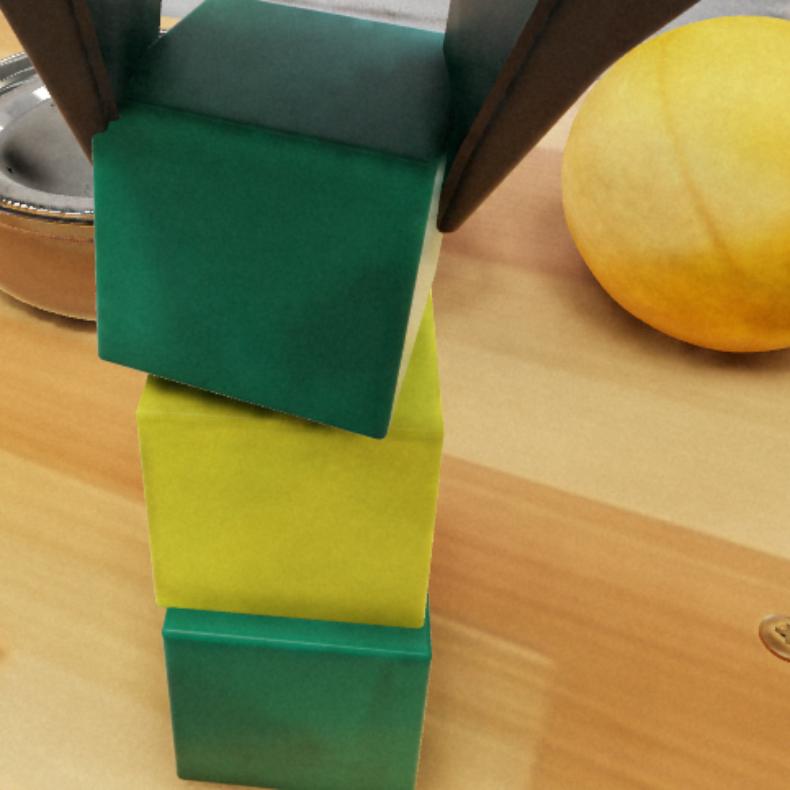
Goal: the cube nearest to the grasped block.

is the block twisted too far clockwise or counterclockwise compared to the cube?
clockwise
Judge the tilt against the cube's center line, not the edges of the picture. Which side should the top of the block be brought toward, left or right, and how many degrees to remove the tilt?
Left, 5°
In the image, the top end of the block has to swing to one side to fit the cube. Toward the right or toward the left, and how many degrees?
Toward the left, 5°
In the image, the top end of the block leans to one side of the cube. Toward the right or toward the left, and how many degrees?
Toward the right, 5°
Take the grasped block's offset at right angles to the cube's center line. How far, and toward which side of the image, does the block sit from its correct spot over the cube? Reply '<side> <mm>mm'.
left 1.9mm
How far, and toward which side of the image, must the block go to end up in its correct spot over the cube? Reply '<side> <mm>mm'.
right 1.9mm
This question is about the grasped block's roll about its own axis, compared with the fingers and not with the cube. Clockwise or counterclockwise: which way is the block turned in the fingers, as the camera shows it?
clockwise
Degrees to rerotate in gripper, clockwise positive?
-13°
